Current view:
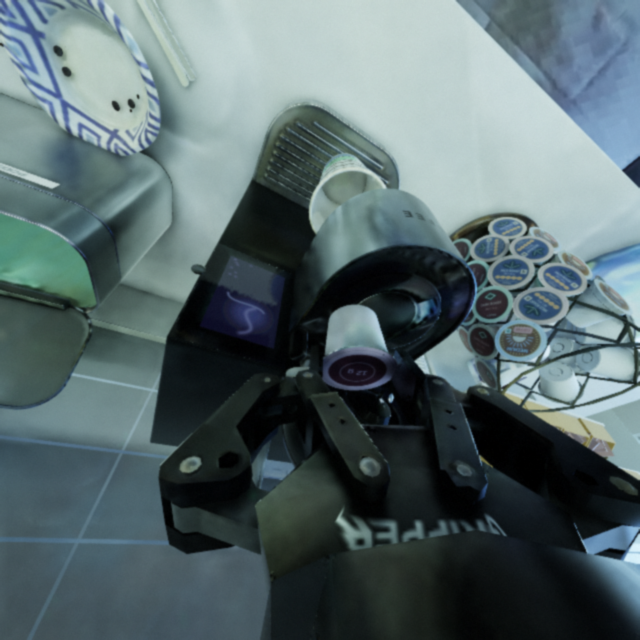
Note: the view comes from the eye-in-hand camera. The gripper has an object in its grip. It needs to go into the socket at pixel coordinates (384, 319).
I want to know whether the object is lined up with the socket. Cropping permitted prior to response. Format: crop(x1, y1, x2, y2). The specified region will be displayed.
crop(290, 230, 500, 440)
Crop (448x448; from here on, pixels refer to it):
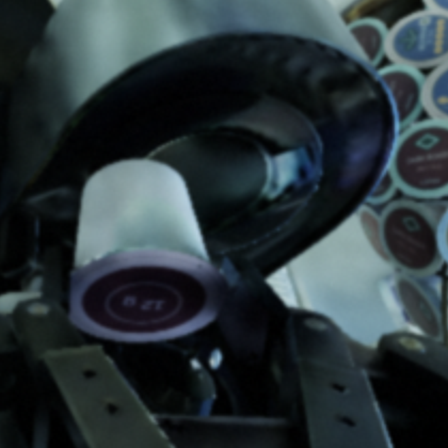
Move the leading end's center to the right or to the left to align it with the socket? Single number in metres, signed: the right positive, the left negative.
+0.0241
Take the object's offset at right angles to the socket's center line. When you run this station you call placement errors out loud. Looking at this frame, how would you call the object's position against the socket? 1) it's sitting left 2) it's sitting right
1
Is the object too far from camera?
No
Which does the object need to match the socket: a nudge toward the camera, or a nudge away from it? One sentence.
It needs a nudge away from the camera.
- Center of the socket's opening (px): (201, 190)
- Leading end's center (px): (133, 195)
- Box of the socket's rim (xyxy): [127, 133, 279, 236]
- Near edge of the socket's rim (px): (195, 134)
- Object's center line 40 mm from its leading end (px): (142, 290)
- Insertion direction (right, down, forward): [0.00, -0.73, 0.69]
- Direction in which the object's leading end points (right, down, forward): [0.02, -0.72, 0.69]
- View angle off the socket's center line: 48°
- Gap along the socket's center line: 0.0042 m
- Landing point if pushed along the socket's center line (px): (132, 187)
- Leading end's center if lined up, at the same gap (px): (203, 198)
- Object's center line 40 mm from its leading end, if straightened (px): (145, 290)
